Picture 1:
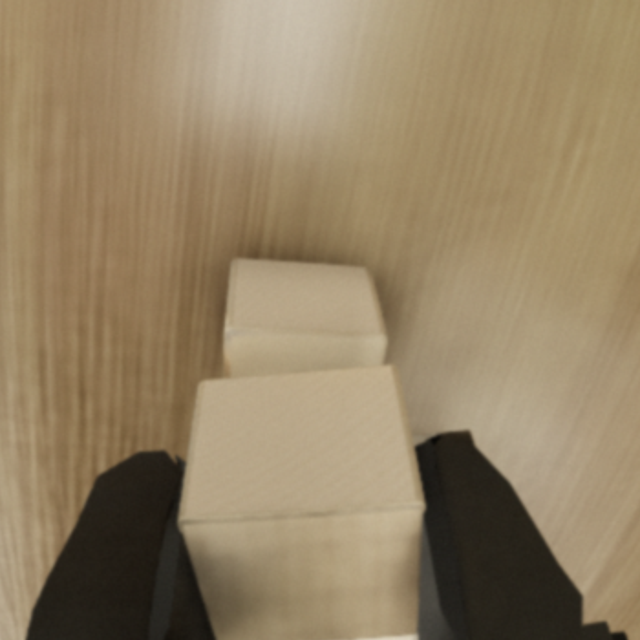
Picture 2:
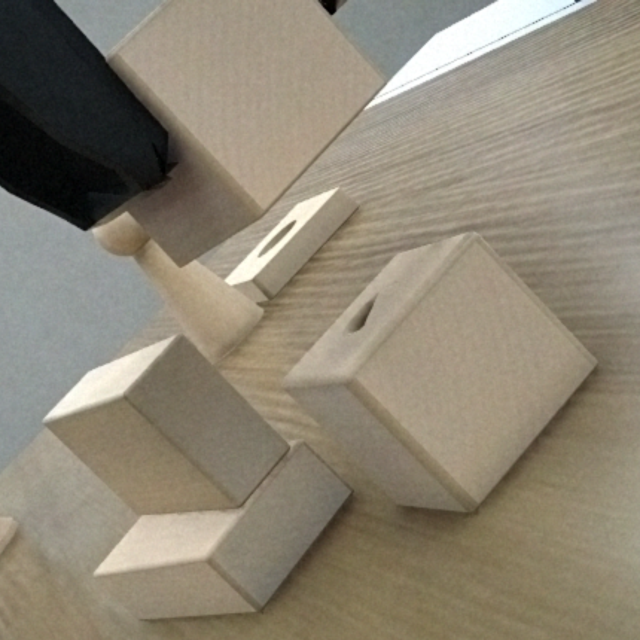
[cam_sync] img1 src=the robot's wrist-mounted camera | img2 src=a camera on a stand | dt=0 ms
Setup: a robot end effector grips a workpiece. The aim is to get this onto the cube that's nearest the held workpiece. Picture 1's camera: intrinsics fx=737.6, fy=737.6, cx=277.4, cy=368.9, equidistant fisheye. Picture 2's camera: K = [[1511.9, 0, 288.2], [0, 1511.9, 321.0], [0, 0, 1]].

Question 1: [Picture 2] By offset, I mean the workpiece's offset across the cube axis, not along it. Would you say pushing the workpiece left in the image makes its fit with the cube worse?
No

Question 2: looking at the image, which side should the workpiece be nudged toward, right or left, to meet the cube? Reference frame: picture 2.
left

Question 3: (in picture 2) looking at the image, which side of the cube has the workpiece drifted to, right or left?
right

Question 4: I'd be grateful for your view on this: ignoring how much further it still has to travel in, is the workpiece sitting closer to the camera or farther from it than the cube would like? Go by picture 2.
closer

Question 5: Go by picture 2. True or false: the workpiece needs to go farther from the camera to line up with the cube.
True

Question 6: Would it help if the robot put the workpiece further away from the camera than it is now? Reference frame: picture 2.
Yes
